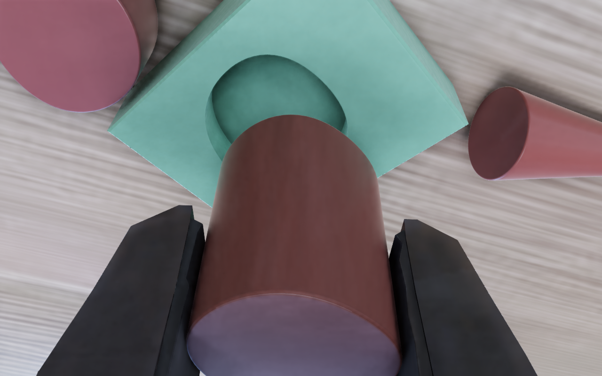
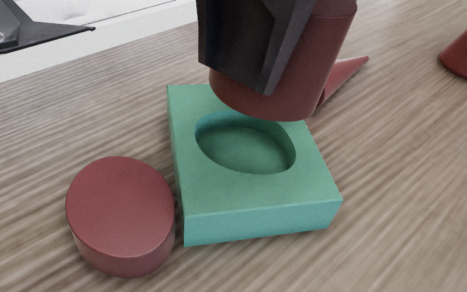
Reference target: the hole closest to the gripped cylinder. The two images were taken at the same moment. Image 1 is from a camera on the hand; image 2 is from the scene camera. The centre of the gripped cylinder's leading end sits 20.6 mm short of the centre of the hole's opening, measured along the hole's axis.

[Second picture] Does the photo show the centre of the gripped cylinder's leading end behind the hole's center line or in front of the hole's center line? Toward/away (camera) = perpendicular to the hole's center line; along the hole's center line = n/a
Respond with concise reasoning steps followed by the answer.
The second picture: leading end at (260,90), hole at (244,139)
The first picture: leading end at (297,187), hole at (274,132)
Let g be the gap along the axis, d the offset away from the second picture's camera, and s the offset to the right in the second picture
s ≈ 2.2 mm
In the second picture it looks 18.9 mm out along the axis: 0.71 g + 0.7 d - 0.01 s = 18.9
In the first picture it looks 11.3 mm out along the axis: 0.58 g - 0.38 d + 0.72 s = 11.3
Solving: g = 20.7 mm, d = 6.0 mm
Final answer: Behind
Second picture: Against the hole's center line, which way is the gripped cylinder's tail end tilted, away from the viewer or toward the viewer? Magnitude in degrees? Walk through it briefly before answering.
Leading end at (260,90)
10 mm back along its center line: (266,69)
If it were straight, that would be at (265,68)
The difference has a component of 0.5 px toward the viewer
At about 1.6 px/mm, that's 0.5 / 1.6 = 0.3 mm
Its tail end leans asin(0.3 / 10) = 2° that way, so its leading end points away from the viewer
Final answer: 2° toward
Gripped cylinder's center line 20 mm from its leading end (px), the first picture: (292,262)
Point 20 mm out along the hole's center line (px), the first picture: (268,185)
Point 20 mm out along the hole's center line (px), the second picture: (252,100)
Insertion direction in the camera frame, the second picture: [-0.12, 0.69, 0.72]
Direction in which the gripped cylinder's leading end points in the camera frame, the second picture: [-0.17, 0.65, 0.74]
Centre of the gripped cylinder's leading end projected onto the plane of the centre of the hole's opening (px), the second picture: (251,130)
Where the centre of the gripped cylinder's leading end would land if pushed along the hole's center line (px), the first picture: (300,132)
